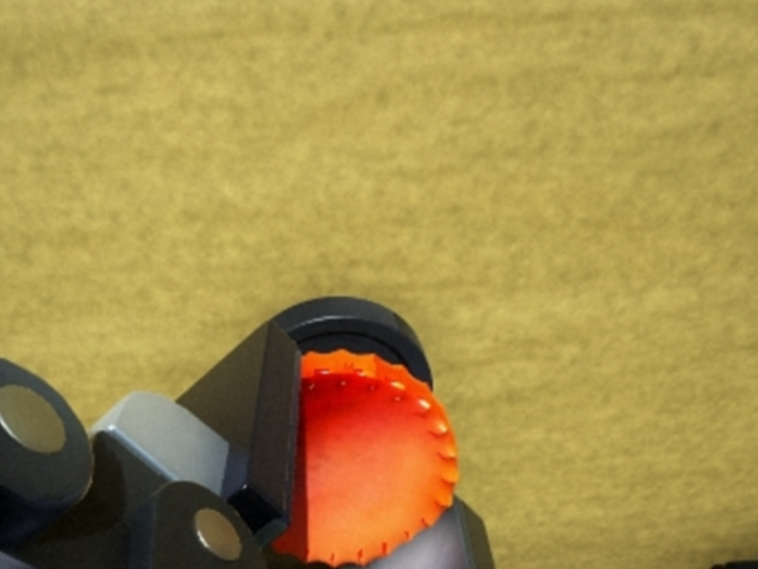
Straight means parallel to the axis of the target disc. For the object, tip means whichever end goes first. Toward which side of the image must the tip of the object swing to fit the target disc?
Left

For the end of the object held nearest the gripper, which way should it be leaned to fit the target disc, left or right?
right

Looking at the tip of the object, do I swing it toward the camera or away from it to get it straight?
Toward

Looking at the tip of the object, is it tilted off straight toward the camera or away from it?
Away

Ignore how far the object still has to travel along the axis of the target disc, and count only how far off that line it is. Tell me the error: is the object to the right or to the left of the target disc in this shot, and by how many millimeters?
To the left, 1.0 millimeters

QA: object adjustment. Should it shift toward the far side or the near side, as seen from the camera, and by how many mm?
Far side, 6.5 mm

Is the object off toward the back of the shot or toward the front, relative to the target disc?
Toward the front
